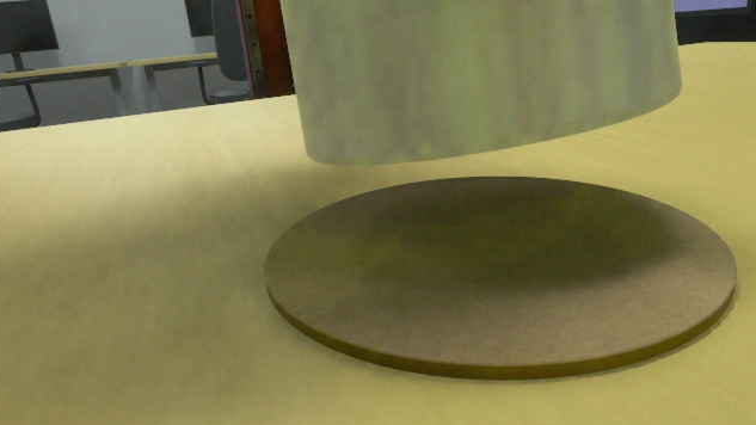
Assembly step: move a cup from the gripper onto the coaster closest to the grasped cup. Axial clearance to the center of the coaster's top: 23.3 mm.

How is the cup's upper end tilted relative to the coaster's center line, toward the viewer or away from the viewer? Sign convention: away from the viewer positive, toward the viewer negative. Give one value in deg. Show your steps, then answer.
If it were straight, the cup would be seen about 80° from end-on
It's seen about 83° from end-on
Its upper end leans 83 - 80 = 3° away from the viewer, so its bottom points toward the viewer
So: 3

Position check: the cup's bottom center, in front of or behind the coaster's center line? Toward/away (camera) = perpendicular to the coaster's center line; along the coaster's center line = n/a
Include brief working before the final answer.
Bottom at [480, 123], coaster at [479, 234]
Gap along the axis ≈ 23.3 mm
Pushed straight on, it lands at [481, 213]
Its miss has a component of 21.8 px away from the viewer
Scale that way ≈ 1.45 px/mm
Offset = 21.8 / 1.45 = 15.0 mm
So: behind

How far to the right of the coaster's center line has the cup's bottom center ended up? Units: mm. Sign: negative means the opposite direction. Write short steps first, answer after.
Bottom at [480, 123], coaster at [479, 234]
Gap along the axis ≈ 23.3 mm
Pushed straight on, it lands at [481, 213]
Its miss has a component of 2.8 px to the right
Scale that way ≈ 4.13 px/mm
Offset = 2.8 / 4.13 = 0.7 mm
So: 0.7

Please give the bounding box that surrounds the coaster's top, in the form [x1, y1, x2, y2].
[265, 175, 732, 363]

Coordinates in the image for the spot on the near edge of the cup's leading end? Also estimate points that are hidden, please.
[479, 155]

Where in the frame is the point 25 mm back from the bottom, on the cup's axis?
[464, 17]

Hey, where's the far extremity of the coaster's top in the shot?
[478, 175]

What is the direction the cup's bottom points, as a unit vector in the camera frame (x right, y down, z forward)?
[0.19, 0.95, 0.25]

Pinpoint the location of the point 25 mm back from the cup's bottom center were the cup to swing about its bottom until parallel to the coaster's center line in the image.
[477, 15]

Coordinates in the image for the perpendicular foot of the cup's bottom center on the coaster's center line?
[477, 136]
